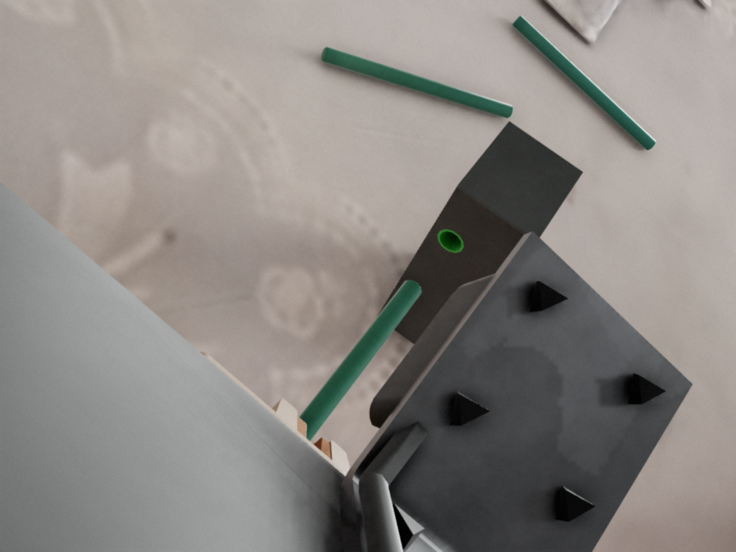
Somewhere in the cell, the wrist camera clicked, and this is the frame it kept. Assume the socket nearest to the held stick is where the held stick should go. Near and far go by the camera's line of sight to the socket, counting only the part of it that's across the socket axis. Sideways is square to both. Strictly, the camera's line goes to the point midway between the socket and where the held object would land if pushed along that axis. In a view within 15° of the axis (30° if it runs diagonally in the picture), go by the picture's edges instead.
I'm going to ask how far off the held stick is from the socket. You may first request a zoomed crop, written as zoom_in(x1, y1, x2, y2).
zoom_in(350, 200, 520, 370)
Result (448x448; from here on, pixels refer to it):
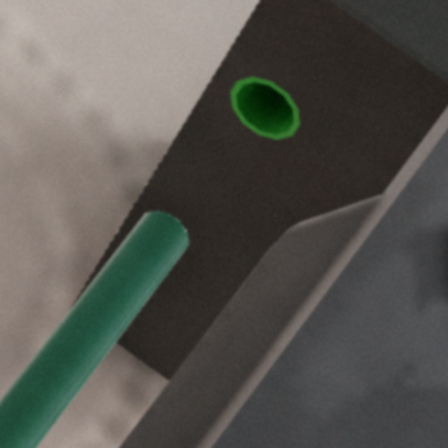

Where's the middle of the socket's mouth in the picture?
[264, 108]

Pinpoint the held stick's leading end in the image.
[167, 229]

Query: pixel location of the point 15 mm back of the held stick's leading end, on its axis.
[84, 337]

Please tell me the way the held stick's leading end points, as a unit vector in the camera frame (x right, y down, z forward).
[0.52, -0.63, 0.58]

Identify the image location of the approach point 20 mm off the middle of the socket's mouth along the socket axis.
[163, 241]

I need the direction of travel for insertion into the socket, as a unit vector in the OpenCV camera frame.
[0.51, -0.62, 0.59]

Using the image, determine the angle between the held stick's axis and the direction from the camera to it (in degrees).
53

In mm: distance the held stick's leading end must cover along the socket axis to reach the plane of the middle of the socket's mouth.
16.9 mm

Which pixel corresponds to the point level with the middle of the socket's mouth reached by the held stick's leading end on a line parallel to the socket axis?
[251, 119]

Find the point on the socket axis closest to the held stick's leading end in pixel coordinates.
[180, 219]

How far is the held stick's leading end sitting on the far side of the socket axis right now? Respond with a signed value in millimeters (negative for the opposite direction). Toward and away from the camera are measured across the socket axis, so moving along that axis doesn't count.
+2.4

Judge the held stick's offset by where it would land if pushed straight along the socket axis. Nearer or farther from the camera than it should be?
farther

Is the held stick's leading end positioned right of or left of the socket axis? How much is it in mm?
0.4 mm left

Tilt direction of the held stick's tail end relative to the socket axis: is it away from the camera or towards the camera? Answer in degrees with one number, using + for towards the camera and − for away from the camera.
-1

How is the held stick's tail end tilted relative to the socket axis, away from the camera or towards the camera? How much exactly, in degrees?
1 degree away
